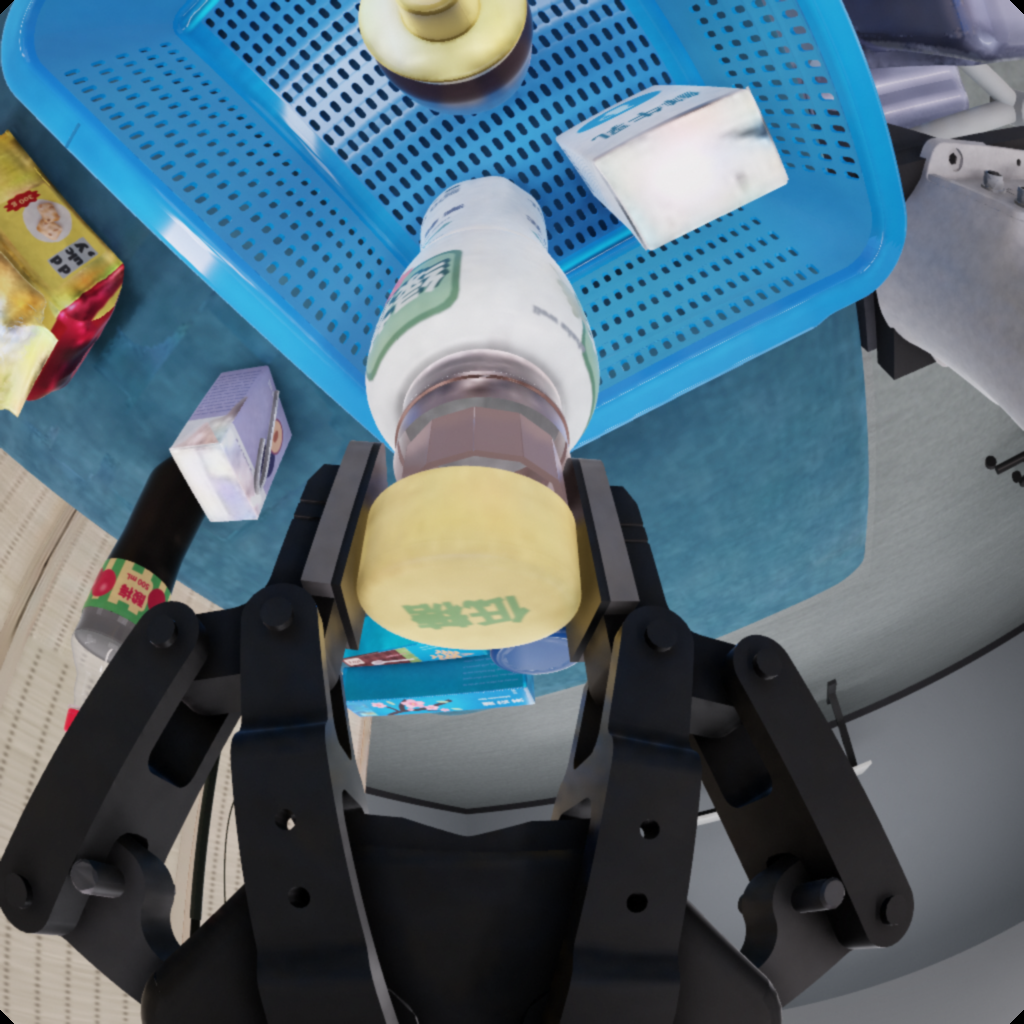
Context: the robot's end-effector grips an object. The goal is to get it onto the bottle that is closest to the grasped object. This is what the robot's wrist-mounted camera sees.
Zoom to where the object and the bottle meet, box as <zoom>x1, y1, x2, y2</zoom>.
<zoom>230, 340, 600, 710</zoom>
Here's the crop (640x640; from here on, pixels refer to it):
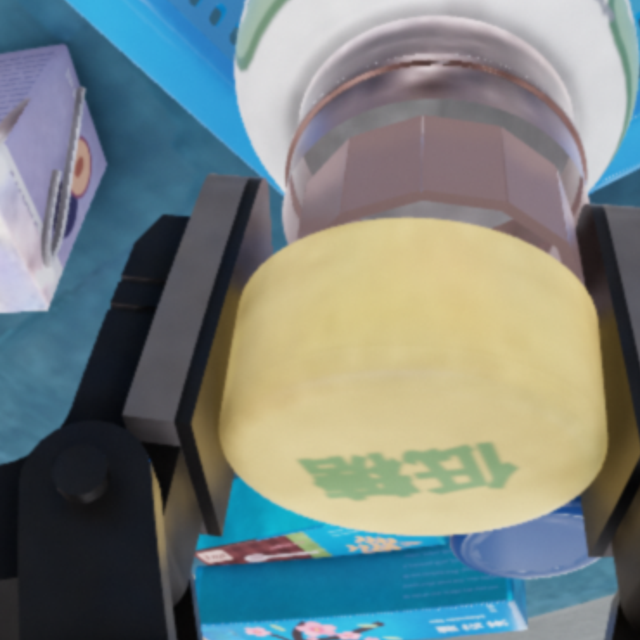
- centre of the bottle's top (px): [436, 304]
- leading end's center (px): [417, 336]
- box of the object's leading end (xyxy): [238, 215, 597, 421]
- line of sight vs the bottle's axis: 48°
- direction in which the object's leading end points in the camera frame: [-0.01, -0.80, 0.59]
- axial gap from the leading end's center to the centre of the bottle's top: 4.6 mm
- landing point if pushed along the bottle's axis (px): [417, 305]
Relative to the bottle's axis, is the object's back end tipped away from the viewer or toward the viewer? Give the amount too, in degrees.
away, 6°
